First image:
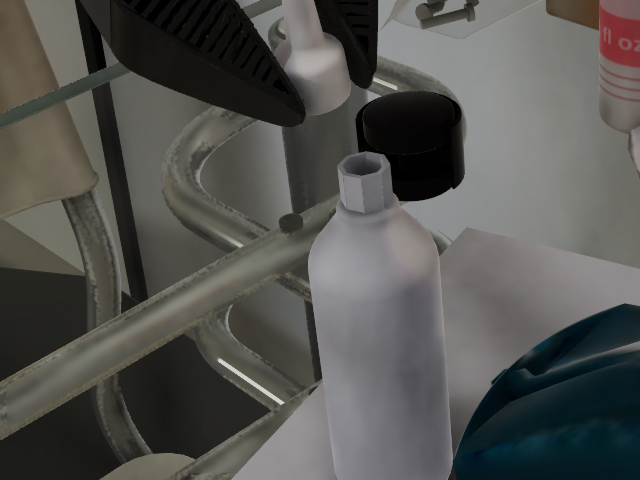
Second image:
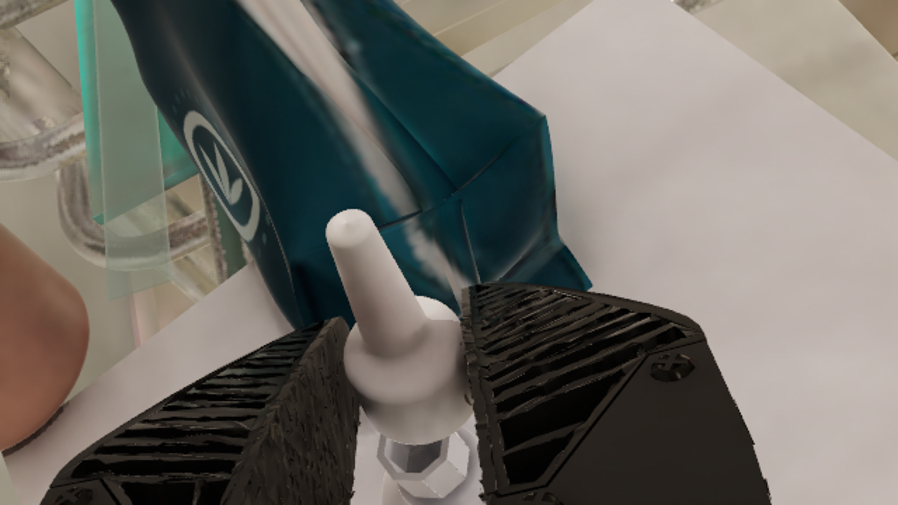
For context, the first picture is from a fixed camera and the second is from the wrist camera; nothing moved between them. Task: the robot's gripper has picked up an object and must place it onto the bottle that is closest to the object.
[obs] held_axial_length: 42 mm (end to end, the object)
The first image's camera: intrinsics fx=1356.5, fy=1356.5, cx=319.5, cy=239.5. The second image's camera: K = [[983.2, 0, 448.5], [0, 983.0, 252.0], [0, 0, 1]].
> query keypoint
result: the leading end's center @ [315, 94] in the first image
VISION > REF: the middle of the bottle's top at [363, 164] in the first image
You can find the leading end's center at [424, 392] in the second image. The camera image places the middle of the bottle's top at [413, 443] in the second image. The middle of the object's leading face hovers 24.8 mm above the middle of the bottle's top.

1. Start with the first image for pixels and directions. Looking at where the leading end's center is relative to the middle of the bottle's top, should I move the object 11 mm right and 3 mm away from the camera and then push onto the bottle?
No. Swing the object's tail end 3° right and 10° away from the camera, pivoting on its leading end. Then make that move, and guide it straight on.
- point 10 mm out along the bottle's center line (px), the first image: [360, 133]
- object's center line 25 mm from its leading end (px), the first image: [300, 16]
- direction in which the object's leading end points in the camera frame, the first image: [0.15, 0.72, 0.68]
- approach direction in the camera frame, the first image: [0.11, 0.83, 0.55]
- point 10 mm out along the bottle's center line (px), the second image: [393, 424]
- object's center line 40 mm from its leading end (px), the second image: [351, 234]
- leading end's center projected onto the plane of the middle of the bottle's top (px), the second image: [471, 443]
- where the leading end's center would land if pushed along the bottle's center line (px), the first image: [325, 174]

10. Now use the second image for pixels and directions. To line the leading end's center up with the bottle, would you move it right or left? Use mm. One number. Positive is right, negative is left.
-11

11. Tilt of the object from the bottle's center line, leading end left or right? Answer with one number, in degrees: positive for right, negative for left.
-6

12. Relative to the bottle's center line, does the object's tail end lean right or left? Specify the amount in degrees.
right, 6°
